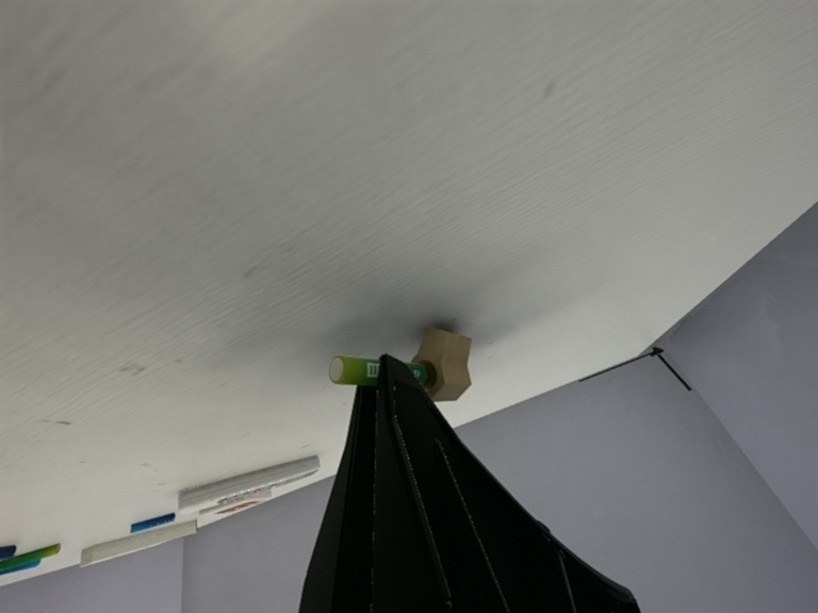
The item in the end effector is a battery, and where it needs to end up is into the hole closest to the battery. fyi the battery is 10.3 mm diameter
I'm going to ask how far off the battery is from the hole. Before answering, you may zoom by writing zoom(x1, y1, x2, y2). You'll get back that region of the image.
zoom(350, 330, 460, 440)
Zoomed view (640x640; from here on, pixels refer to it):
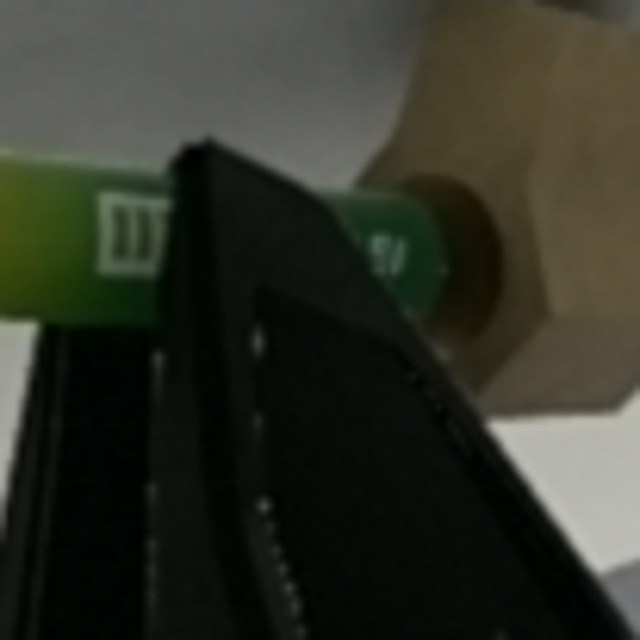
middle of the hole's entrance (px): (428, 266)
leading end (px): (407, 263)
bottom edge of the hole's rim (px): (423, 360)
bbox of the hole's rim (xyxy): [356, 173, 505, 360]
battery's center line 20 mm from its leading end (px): (216, 251)
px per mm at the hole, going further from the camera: 10.4
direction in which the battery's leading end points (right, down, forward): [0.68, 0.20, 0.70]
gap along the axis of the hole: 3.4 mm
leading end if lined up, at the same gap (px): (402, 264)
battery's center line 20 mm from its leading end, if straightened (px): (234, 253)
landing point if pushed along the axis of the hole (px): (433, 265)

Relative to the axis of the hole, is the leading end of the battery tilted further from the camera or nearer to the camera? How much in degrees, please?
nearer, 5°

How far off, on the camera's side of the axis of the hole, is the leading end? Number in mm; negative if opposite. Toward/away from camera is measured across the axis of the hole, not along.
0.4
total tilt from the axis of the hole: 5°
